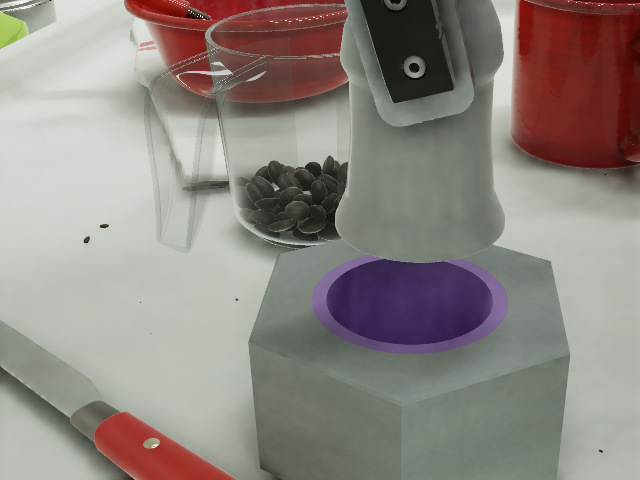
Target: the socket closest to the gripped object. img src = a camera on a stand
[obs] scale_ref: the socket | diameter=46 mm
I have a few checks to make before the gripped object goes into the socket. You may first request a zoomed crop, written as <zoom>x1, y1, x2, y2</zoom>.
<zoom>190, 50, 580, 440</zoom>
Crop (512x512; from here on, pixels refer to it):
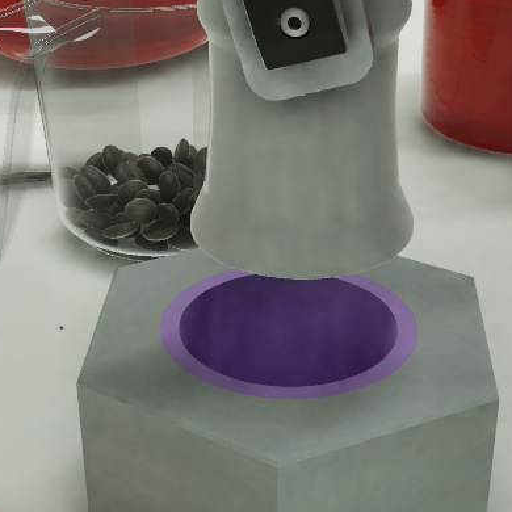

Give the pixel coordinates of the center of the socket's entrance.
x=287, y=324

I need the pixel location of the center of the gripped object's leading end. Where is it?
x=300, y=228

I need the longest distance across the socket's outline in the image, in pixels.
218

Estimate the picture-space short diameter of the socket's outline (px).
115

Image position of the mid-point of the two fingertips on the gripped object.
x=312, y=52

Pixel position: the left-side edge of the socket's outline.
x=179, y=322

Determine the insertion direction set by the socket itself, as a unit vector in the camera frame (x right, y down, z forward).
[0.04, 0.88, 0.47]

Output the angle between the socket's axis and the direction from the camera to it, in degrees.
58

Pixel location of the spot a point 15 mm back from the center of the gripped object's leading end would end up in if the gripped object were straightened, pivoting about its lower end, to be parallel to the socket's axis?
x=301, y=159

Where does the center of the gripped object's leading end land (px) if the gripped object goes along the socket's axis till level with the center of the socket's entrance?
x=299, y=329

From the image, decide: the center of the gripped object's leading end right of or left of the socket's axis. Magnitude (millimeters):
2.5 mm right

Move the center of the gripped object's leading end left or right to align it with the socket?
Left

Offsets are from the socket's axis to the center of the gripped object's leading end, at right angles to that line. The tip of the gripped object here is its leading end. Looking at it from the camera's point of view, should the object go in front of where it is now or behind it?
behind

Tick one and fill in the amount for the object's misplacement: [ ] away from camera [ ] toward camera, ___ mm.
Toward camera, 1.8 mm
